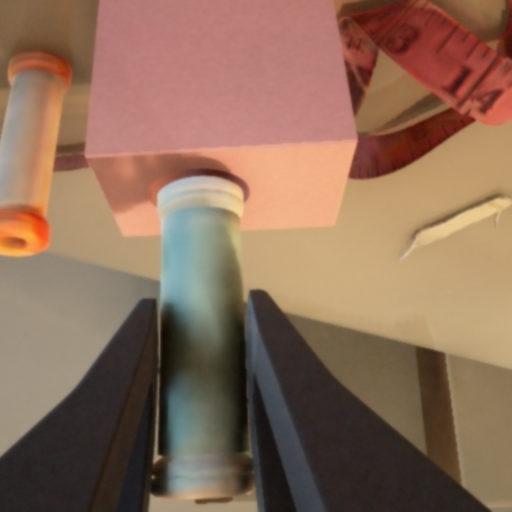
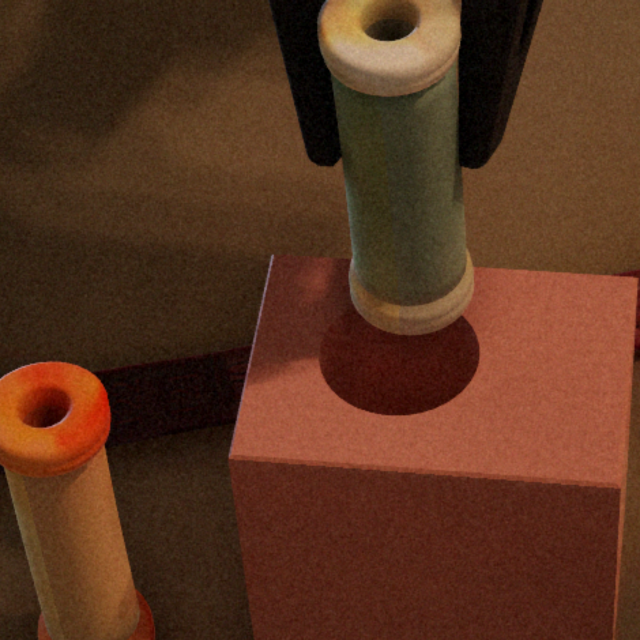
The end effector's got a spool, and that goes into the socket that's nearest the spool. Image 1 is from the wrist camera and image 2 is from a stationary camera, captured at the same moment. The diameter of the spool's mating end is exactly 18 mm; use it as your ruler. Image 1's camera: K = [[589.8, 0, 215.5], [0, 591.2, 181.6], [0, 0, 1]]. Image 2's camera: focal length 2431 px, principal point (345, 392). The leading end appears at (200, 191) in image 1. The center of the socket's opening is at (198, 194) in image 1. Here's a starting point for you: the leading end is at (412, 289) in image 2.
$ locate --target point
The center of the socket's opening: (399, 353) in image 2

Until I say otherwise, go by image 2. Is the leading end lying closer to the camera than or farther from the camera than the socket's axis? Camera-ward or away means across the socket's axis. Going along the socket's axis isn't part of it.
farther

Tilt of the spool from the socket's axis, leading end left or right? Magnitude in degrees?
1.3° right

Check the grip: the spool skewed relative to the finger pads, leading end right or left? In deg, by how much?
0.7° left

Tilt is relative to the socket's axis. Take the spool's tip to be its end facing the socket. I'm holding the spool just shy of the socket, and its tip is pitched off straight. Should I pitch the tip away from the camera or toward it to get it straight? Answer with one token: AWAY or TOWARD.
TOWARD

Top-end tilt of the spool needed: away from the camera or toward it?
The top end needs tilting 4.9° away from the camera.

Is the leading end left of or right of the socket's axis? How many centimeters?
0.24 cm right

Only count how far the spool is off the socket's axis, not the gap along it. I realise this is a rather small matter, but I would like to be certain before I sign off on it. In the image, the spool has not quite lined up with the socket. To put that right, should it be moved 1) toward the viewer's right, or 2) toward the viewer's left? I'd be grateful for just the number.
2
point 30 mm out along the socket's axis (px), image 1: (200, 324)
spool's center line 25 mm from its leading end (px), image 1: (201, 310)
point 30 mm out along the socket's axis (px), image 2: (391, 208)
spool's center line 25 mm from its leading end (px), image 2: (402, 178)
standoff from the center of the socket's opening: 0.41 cm
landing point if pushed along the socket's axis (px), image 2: (413, 308)
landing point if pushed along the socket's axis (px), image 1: (199, 174)
